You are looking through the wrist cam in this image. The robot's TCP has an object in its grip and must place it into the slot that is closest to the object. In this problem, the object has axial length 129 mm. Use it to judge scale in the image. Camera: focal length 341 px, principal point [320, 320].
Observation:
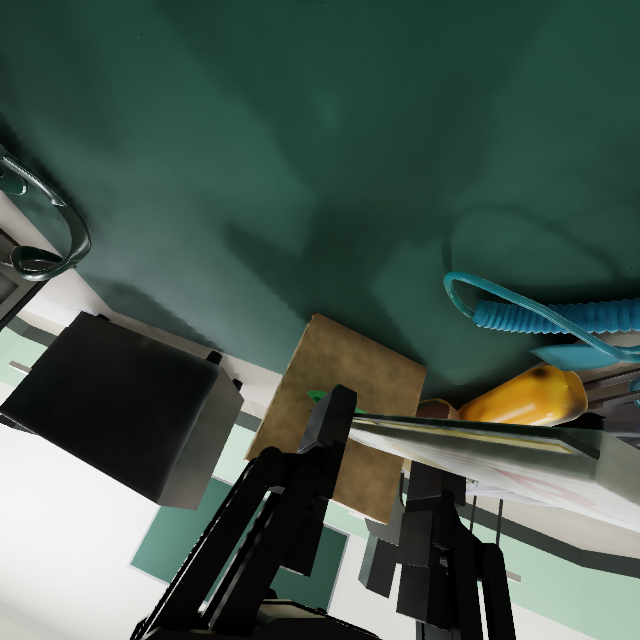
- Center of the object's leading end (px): [338, 425]
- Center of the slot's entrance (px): [339, 407]
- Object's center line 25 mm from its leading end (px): [356, 428]
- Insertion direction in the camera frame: [-0.27, 0.40, 0.88]
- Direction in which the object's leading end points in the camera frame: [-0.23, 0.23, 0.94]
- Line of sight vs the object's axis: 17 degrees
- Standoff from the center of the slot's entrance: 2.5 mm
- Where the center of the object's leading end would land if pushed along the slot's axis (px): [336, 425]
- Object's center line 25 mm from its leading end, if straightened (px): [358, 417]
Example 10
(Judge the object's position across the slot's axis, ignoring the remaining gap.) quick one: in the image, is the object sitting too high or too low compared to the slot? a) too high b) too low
b
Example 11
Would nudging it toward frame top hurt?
No
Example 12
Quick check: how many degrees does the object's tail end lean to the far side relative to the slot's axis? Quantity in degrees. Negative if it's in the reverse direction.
-6
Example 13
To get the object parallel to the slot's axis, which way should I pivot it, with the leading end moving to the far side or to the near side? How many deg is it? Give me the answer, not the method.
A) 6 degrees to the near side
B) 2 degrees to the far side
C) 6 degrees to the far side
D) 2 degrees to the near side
A
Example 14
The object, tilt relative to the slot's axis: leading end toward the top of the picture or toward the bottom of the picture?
Up
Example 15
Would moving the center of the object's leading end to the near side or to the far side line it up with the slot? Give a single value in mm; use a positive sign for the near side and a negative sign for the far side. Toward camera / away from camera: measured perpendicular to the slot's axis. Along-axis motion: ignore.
-5.0
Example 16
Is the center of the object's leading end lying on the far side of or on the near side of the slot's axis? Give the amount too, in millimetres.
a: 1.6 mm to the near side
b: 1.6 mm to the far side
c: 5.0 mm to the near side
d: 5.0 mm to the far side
c
